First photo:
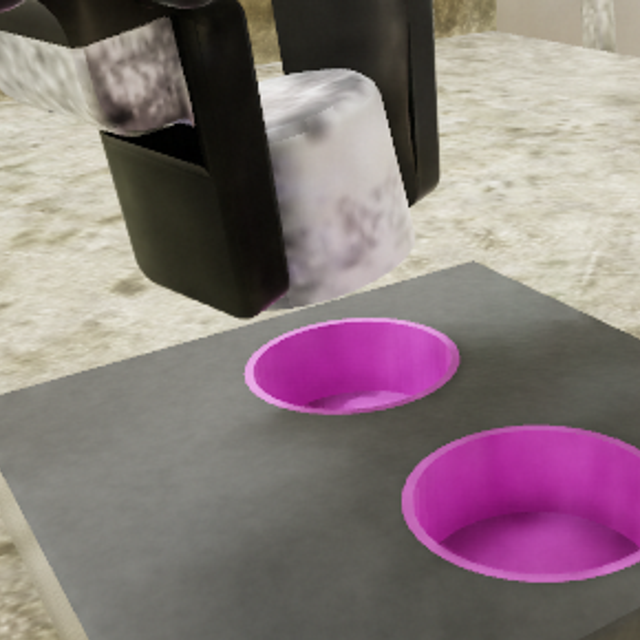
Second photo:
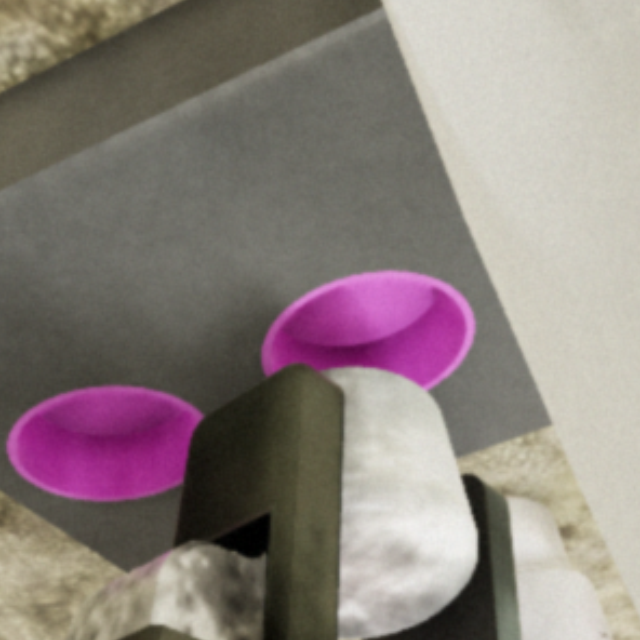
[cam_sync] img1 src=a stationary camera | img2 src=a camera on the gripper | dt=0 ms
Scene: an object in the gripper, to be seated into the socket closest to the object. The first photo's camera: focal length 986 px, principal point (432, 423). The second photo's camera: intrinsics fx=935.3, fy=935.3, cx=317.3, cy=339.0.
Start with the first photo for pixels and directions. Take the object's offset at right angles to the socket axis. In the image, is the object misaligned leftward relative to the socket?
Yes

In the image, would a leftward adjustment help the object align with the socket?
No

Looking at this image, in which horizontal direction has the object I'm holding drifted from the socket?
To the left.

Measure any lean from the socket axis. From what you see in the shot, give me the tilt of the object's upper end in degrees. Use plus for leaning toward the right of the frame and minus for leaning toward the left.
-10°

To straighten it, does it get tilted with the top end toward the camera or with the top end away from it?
Top away

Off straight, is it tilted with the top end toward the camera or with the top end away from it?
Top toward

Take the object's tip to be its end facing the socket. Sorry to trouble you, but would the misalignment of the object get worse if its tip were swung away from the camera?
Yes

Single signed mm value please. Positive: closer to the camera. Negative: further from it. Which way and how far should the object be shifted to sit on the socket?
-7.8
